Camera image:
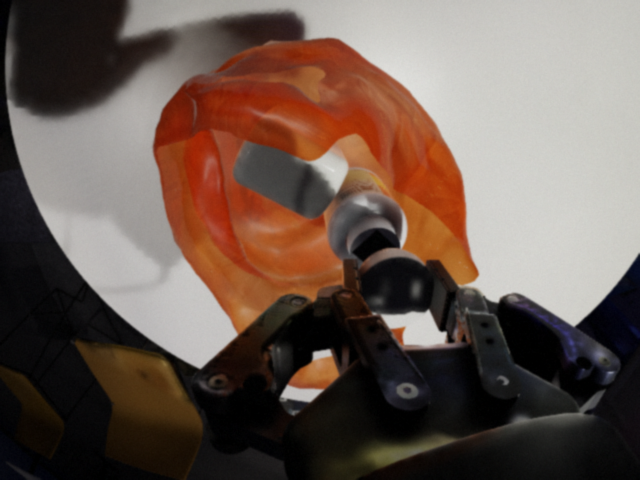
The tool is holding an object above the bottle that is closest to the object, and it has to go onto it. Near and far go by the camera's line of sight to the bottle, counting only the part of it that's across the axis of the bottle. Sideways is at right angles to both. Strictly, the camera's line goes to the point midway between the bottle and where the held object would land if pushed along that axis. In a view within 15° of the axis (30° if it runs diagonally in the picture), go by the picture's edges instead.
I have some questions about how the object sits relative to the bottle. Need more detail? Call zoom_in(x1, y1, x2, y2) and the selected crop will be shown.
zoom_in(330, 200, 470, 340)
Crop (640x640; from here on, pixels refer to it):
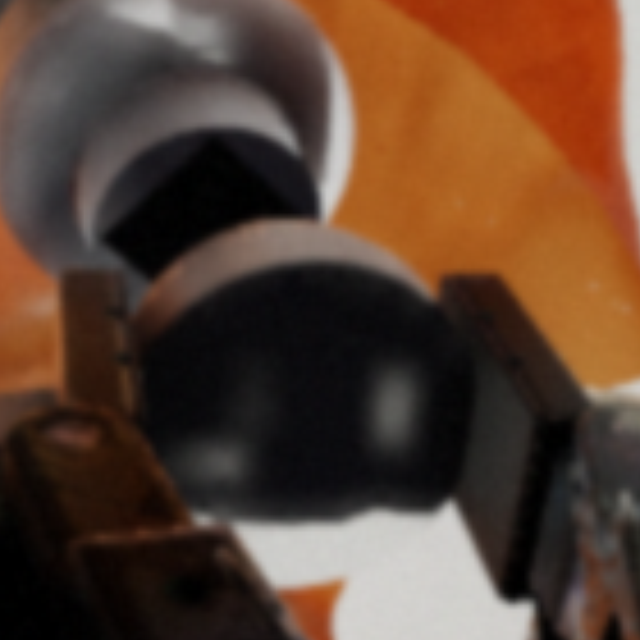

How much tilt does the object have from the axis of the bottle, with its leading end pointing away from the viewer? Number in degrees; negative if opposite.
12

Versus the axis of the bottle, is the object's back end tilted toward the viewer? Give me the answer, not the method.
yes

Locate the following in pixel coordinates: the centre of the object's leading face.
x=277, y=368

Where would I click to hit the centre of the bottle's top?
x=208, y=233

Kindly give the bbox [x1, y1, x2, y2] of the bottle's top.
[90, 125, 322, 332]

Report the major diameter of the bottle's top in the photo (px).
237 px

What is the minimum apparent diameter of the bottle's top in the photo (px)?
198 px

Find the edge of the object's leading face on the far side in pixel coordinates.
x=324, y=492

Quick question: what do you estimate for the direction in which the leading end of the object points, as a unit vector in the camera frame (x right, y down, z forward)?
[0.04, -0.30, 0.95]

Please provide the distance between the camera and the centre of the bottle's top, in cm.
19.8 cm

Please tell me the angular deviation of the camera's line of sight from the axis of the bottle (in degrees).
33°

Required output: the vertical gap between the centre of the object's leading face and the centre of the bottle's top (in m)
0.032 m

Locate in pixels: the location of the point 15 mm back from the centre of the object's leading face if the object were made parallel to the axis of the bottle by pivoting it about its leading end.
x=309, y=449

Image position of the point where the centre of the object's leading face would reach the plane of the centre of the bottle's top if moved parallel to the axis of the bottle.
x=219, y=228

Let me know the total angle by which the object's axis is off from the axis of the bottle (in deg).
12°
